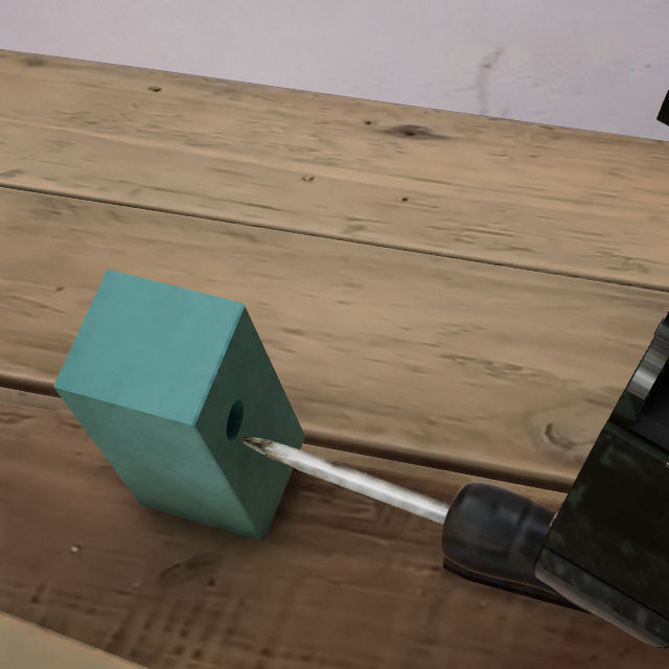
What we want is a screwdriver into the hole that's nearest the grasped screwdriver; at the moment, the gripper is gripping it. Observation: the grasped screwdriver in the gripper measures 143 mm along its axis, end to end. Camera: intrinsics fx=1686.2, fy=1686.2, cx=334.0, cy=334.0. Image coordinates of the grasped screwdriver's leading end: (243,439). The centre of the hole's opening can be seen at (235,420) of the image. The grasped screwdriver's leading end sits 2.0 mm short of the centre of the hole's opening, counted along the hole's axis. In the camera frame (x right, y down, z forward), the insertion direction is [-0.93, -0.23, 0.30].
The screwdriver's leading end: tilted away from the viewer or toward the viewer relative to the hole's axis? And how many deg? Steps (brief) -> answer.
Leading end at (243,439)
50 mm back along its center line: (443,514)
If it were straight, that would be at (453,497)
The difference has a component of 3.4 px toward the viewer
At about 0.98 px/mm, that's 3.4 / 0.98 = 3.5 mm
Its tail end leans asin(3.5 / 50) = 4° that way, so its leading end points away from the viewer
Answer: Away, 4°
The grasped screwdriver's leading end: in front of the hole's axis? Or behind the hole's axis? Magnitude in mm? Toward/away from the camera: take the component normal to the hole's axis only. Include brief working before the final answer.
Leading end at (243,439), hole at (235,420)
Gap along the axis ≈ 2.0 mm
Pushed straight in, it lands at (235,437)
Its miss has a component of 5.1 px away from the viewer
Scale that way ≈ 1.5 px/mm
Offset = 5.1 / 1.5 = 3.4 mm
Answer: Behind, 3.4 mm
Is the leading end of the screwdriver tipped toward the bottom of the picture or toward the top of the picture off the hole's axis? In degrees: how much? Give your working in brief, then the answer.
Leading end at (243,439)
50 mm back along its center line: (443,514)
If it were straight, that would be at (453,497)
The difference has a component of 18.6 px toward the bottom of the picture
At about 4.64 px/mm, that's 18.6 / 4.64 = 4.0 mm
Its tail end leans asin(4.0 / 50) = 5° that way, so its leading end points toward the top of the picture
Answer: Up, 5°
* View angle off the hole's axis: 70°
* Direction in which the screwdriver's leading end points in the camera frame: [-0.88, -0.30, 0.37]
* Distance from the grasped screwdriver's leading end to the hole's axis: 5.0 mm
